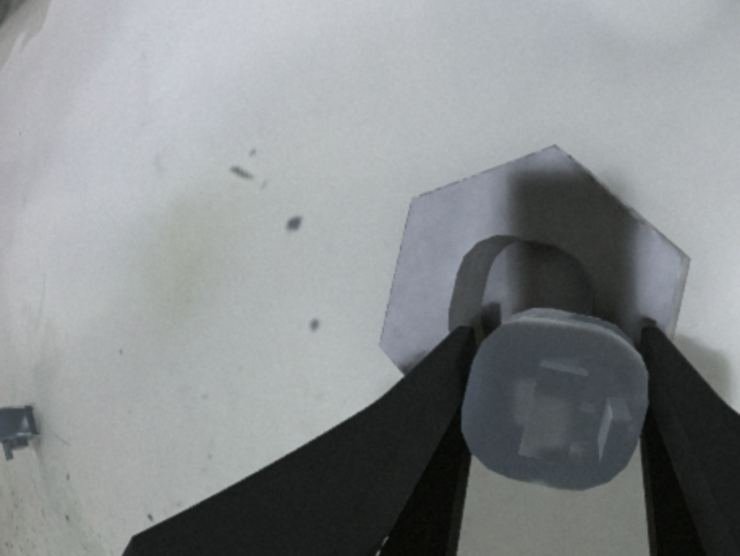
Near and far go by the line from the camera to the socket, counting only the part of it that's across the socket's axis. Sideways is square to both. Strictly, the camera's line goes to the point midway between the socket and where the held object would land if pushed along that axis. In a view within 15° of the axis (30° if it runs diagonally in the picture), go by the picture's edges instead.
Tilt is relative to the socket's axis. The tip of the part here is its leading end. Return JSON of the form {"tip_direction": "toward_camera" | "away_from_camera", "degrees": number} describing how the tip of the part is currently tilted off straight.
{"tip_direction": "away_from_camera", "degrees": 12}
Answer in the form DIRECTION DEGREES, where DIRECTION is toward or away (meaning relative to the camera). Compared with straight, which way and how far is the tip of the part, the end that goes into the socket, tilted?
away 12
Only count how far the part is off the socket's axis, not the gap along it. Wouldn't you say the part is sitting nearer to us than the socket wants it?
Yes
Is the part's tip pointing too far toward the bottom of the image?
No
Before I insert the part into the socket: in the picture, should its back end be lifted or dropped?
Lifted
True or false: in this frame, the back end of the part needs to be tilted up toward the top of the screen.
True
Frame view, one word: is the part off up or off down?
down
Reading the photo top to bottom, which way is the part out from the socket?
Toward the bottom
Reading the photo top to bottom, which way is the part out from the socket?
Toward the bottom
